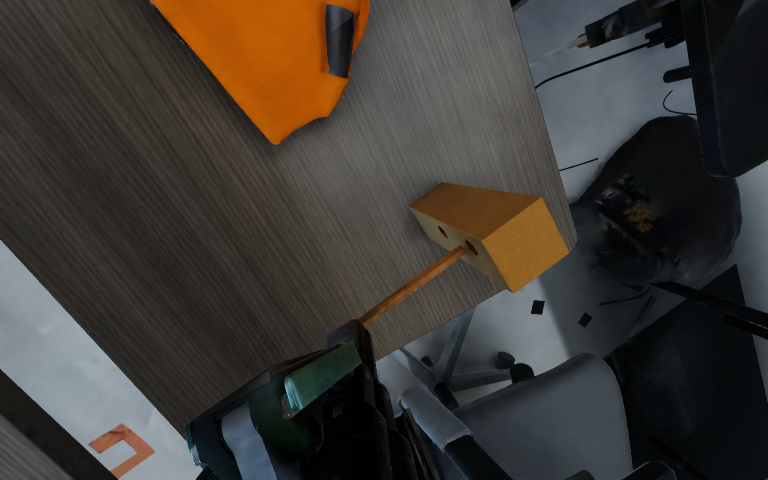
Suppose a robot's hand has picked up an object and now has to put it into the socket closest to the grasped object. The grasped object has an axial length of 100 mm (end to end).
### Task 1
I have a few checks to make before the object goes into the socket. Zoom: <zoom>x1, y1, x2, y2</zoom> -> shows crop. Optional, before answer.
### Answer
<zoom>420, 220, 520, 320</zoom>
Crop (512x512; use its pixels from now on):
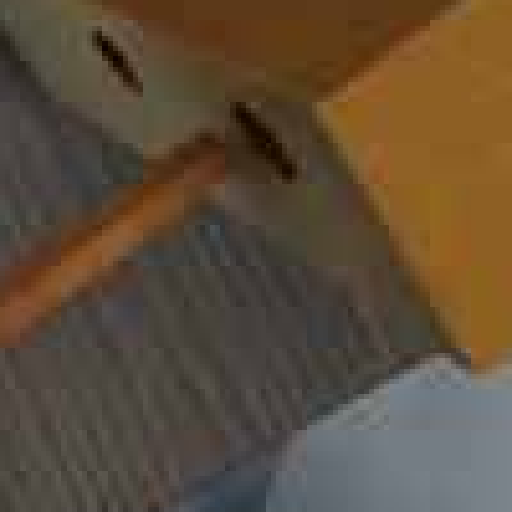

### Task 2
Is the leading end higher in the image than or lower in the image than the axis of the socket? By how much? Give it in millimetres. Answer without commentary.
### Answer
2.3 mm higher

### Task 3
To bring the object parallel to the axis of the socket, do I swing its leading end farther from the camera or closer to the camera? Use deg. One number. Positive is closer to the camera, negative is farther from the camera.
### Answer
3

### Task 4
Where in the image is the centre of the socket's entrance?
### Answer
(263, 142)

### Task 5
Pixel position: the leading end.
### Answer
(222, 148)

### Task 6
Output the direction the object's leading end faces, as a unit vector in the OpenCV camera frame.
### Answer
[0.81, -0.58, 0.08]

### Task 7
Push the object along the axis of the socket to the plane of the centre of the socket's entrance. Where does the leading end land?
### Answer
(245, 131)

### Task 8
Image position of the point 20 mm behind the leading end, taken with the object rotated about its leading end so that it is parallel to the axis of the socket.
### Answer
(88, 246)
